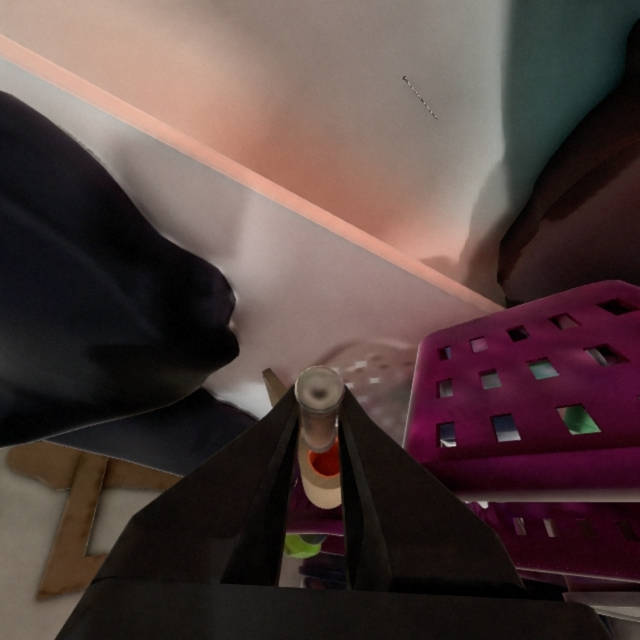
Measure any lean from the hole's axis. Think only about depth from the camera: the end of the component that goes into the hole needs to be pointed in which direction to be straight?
Toward the camera
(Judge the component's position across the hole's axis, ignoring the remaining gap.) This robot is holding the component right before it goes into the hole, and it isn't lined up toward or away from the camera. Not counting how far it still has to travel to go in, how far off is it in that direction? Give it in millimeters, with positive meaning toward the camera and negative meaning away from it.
-2.5 mm
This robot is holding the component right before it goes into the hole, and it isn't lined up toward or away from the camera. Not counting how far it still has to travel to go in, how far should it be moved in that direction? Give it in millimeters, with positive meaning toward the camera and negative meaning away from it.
+2.5 mm
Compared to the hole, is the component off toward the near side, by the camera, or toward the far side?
Toward the far side, 2.5 mm.
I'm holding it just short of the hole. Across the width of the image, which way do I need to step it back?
To the right.
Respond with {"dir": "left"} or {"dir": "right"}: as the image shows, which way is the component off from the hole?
{"dir": "left"}
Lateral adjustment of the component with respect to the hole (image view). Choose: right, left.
Right
